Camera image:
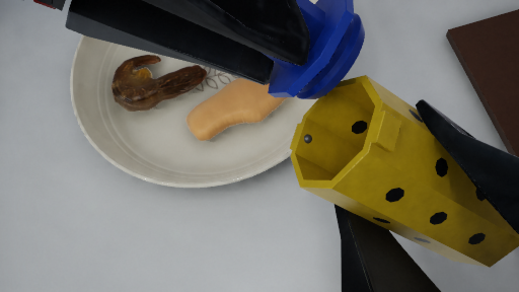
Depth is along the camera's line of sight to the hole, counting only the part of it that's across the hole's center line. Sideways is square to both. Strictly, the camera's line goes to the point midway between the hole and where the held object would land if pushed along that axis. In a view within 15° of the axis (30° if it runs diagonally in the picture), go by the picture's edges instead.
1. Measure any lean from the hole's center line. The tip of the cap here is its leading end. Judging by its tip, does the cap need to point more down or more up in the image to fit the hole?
up

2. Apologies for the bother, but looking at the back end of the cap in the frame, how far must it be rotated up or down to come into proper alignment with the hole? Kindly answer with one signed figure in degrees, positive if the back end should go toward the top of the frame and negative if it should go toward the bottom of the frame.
-2°

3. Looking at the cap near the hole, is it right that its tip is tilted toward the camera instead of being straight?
Yes

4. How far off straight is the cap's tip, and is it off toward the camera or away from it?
9°, toward the camera

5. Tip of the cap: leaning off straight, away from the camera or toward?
Toward

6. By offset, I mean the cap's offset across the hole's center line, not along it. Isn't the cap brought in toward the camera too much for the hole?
No

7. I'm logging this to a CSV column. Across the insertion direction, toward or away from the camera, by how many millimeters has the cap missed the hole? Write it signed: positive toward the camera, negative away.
-14.4

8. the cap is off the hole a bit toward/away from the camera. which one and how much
away, 14.4 mm

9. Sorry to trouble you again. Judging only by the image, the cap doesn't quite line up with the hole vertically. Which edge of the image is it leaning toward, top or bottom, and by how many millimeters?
Top, 23.3 mm

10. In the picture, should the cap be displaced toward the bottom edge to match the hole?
Yes
